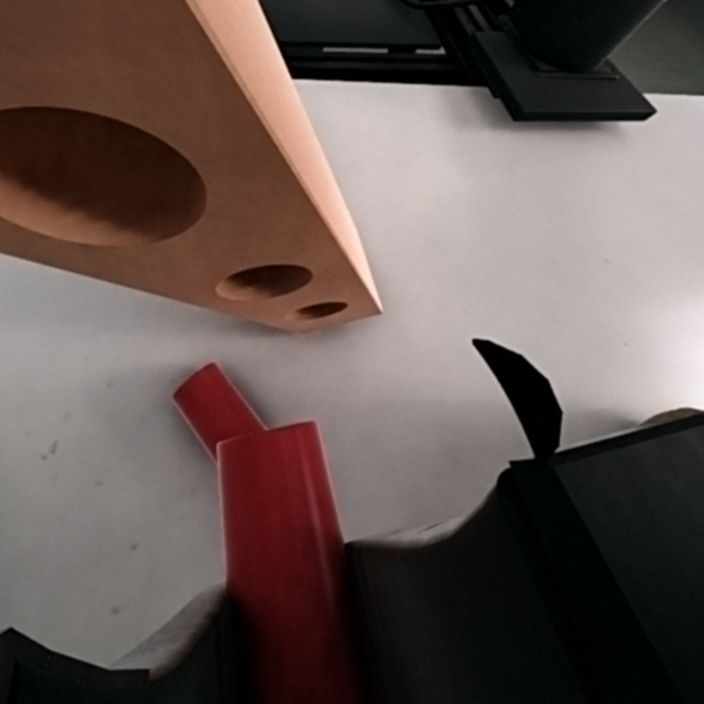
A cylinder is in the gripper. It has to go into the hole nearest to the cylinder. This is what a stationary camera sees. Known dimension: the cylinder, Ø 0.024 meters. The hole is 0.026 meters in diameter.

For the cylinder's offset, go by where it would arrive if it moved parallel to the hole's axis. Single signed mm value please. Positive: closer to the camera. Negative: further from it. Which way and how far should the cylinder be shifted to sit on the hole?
7
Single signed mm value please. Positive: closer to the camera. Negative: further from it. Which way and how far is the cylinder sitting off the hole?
-7
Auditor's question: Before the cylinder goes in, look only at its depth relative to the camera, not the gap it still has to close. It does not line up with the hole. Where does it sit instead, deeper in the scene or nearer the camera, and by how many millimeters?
Deeper in the scene, 7 mm
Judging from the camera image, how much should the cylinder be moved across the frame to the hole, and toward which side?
4 mm toward the right
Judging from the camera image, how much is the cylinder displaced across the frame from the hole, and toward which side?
4 mm toward the left
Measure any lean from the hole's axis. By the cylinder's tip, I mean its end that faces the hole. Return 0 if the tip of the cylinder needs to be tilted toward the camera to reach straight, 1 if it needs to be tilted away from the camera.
0
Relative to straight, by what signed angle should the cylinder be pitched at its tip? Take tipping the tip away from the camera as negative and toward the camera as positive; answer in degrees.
+6.6°
